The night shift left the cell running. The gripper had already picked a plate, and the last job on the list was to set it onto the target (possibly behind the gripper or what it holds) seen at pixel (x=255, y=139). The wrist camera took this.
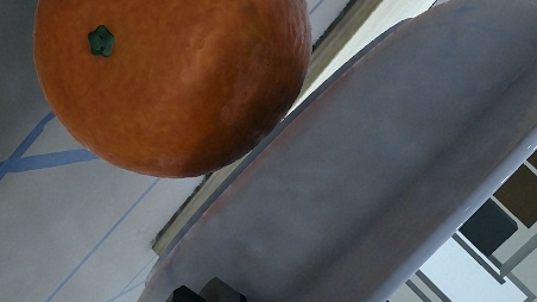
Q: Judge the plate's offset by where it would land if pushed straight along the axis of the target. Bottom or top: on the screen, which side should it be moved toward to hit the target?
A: bottom

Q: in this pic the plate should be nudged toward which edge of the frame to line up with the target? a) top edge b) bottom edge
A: b

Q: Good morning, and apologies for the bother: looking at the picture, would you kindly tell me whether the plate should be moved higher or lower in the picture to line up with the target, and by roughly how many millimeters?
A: Lower, by 1.8 mm
